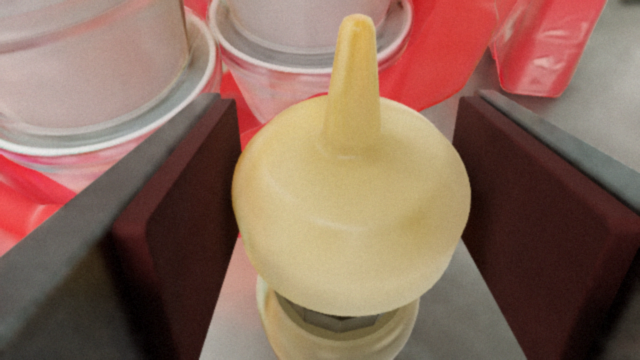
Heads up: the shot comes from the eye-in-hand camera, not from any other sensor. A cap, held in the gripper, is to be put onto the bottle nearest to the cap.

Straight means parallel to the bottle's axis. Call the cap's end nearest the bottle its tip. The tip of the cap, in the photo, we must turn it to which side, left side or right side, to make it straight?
left
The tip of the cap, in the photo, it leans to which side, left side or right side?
right
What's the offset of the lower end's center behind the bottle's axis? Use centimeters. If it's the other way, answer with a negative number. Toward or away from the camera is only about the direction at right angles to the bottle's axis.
-0.45
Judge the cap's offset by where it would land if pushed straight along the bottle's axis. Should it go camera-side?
No.
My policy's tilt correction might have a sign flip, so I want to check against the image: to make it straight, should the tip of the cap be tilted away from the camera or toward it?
The tip should be tilted away from the camera.
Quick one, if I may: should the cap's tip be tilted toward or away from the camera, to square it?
Away
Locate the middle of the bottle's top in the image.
(342, 248)
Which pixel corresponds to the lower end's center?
(347, 217)
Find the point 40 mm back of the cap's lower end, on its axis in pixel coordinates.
(357, 26)
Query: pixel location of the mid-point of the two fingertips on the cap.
(345, 154)
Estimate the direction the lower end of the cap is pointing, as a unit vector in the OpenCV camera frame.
[0.02, 0.67, 0.74]
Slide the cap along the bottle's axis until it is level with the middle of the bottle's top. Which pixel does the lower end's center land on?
(341, 265)
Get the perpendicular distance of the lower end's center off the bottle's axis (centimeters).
0.45 cm
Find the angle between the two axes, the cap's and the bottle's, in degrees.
8 degrees
